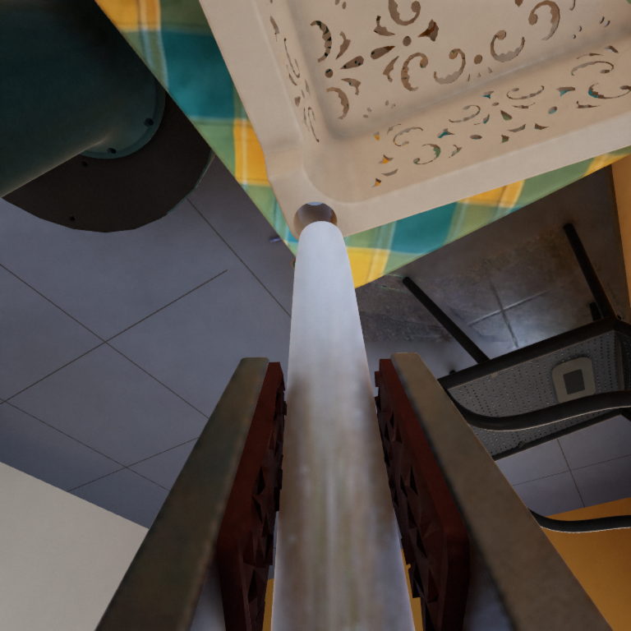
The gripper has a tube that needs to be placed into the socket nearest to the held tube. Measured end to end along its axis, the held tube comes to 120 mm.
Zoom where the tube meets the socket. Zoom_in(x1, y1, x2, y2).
zoom_in(220, 120, 440, 340)
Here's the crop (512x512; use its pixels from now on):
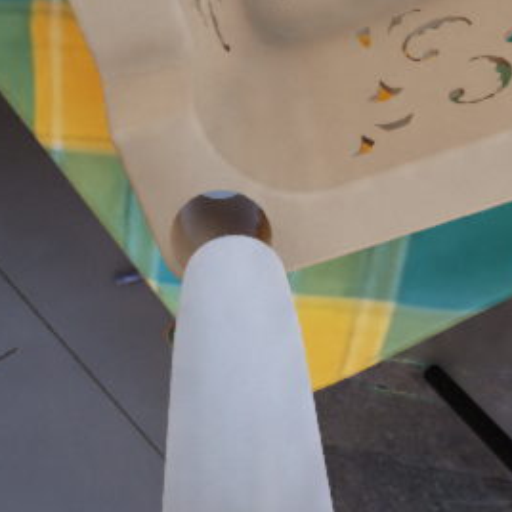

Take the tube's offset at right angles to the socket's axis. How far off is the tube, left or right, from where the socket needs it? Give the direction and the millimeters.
2 mm right

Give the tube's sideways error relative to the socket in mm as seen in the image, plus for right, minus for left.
+2 mm

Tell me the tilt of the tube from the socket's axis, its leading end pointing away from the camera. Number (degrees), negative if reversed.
1.8

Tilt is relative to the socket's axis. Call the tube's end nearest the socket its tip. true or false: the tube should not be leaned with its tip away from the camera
true
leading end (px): (234, 282)
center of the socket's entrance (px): (220, 239)
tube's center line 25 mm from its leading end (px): (239, 374)
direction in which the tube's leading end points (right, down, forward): [-0.01, -0.61, 0.79]

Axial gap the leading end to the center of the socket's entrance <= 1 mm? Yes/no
no
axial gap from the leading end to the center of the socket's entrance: 15 mm
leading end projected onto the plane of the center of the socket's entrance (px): (232, 237)
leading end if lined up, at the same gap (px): (221, 283)
